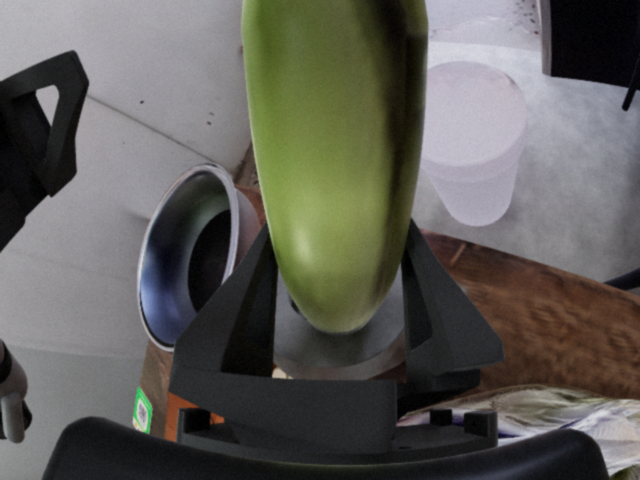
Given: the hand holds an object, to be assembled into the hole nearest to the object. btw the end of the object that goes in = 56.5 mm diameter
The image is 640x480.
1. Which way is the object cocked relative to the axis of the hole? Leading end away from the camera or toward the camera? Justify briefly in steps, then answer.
If it were straight, the object would be seen about 31° from end-on
It's seen about 34° from end-on
Its back end leans 34 - 31 = 3° away from the camera, so its leading end points toward the camera
Answer: toward

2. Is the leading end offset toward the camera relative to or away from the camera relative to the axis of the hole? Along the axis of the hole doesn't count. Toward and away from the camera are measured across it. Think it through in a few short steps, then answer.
Leading end at (338, 305), hole at (329, 286)
Gap along the axis ≈ 2.7 mm
Pushed straight in, it lands at (338, 307)
Its miss has a component of 21.3 px toward the camera
Scale that way ≈ 1.27 px/mm
Offset = 21.3 / 1.27 = 16.8 mm
Answer: toward

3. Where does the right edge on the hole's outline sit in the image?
(372, 285)

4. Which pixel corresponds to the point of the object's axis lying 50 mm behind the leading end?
(338, 250)

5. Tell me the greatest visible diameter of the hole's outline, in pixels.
86 px

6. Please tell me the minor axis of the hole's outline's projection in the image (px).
71 px

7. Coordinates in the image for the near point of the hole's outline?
(329, 325)

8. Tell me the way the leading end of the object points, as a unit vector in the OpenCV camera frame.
[0.05, 0.73, 0.68]

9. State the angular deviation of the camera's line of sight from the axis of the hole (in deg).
35°
